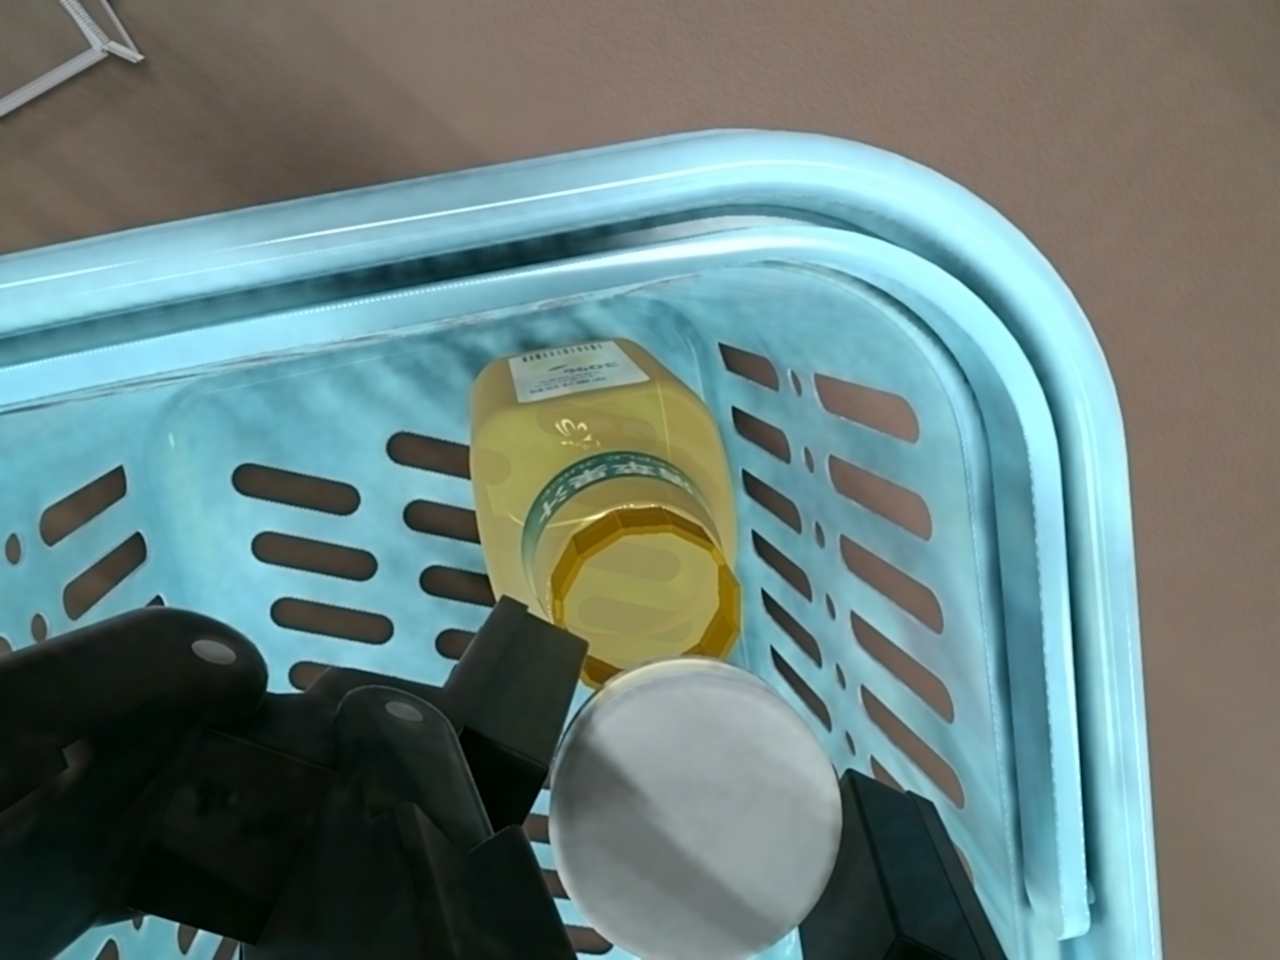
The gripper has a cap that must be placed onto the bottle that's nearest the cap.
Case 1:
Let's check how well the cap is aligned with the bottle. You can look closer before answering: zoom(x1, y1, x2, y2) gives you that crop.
zoom(430, 390, 1000, 960)
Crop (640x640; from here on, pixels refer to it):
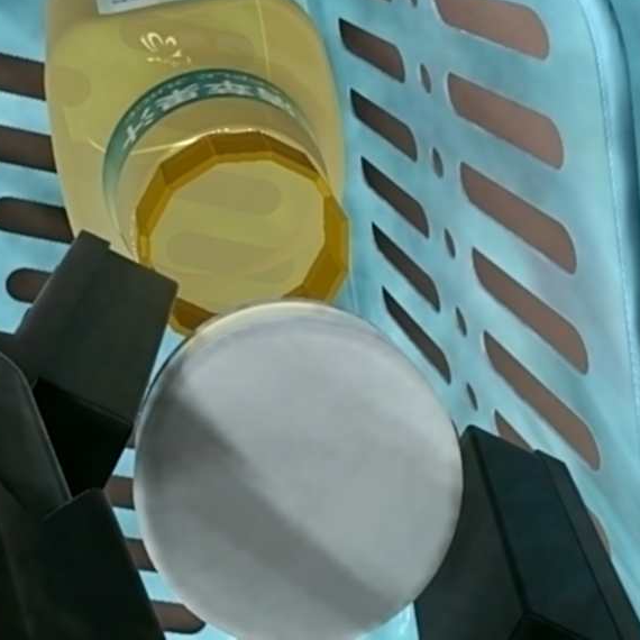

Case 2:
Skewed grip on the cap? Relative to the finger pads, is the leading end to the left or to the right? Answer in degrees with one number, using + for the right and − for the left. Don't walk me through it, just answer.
0

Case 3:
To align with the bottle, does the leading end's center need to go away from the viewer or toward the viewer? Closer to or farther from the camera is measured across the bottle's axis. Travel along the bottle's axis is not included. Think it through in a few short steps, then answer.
Leading end at (287, 449), bottle at (246, 253)
Gap along the axis ≈ 34.7 mm
Pushed straight on, it lands at (247, 337)
Its miss has a component of 78.0 px away from the viewer
Scale that way ≈ 5.98 px/mm
Offset = 78.0 / 5.98 = 13.0 mm
So: Toward

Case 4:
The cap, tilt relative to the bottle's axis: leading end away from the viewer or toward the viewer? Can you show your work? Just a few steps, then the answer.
If it were straight, the cap would be seen about 31° from end-on
It's seen about 14° from end-on
Its rear end leans 31 - 14 = 17° toward the viewer, so its leading end points away from the viewer
So: Away

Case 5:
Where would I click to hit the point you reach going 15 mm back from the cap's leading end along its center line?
(298, 480)

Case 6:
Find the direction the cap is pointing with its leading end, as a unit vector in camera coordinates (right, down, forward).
[-0.04, 0.04, 1.00]

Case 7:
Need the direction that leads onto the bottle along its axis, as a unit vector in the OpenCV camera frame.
[-0.14, -0.23, 0.96]
